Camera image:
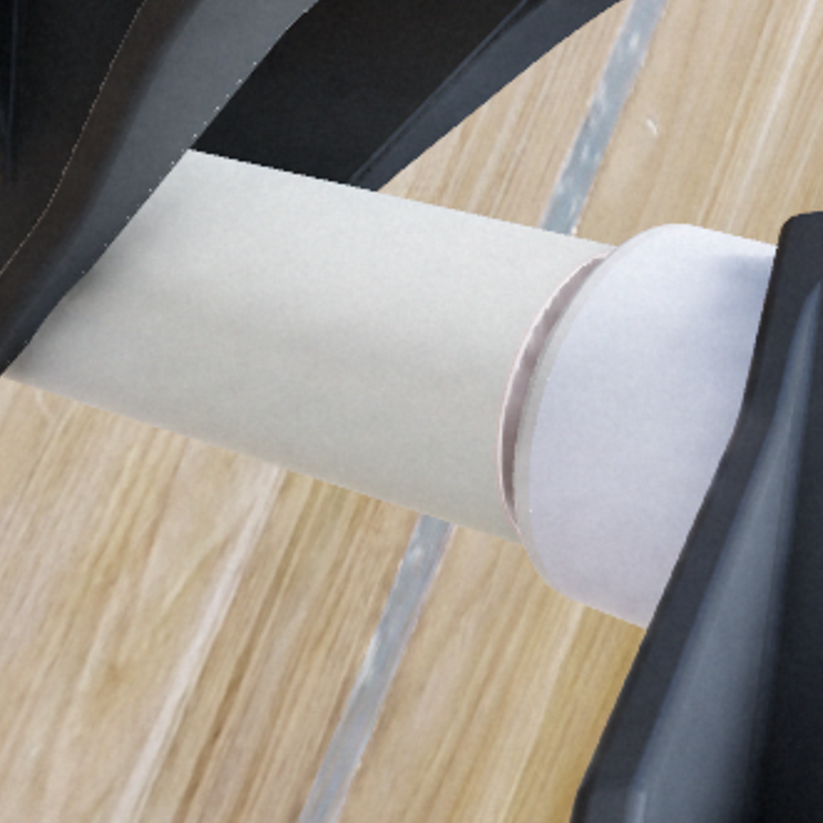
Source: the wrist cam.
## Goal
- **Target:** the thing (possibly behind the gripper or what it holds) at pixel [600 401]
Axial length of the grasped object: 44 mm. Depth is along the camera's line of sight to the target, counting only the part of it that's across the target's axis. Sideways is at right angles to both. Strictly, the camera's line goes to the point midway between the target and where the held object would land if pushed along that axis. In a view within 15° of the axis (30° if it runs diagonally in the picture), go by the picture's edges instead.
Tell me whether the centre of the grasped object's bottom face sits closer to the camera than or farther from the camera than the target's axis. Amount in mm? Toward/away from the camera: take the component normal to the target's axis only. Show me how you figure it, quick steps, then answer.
Leading end at (635, 408), target at (600, 401)
Gap along the axis ≈ 1.6 mm
Pushed straight on, it lands at (620, 404)
Its miss has a component of 20.9 px farther from the camera
Scale that way ≈ 6.2 px/mm
Offset = 20.9 / 6.2 = 3.4 mm
Answer: Farther, 3.4 mm
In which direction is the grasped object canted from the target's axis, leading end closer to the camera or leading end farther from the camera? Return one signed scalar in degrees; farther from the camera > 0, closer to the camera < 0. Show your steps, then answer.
If it were straight, the grasped object would be seen about 57° from end-on
It's seen about 56° from end-on
Its tail end leans 57 - 56 = 1° closer to the camera, so its leading end points farther from the camera
Answer: 1
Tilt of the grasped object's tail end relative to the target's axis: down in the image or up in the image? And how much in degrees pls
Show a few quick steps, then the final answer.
Leading end at (635, 408)
10 mm back along its center line: (727, 437)
If it were straight, that would be at (729, 434)
The difference has a component of 3.5 px down in the image
At about 11.97 px/mm, that's 3.5 / 11.97 = 0.3 mm
Its tail end leans asin(0.3 / 10) = 2° that way, so its leading end points up in the image
Answer: Down, 2°
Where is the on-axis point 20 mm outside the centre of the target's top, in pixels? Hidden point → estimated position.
(793, 454)
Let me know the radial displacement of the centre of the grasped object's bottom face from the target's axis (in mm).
3.4 mm
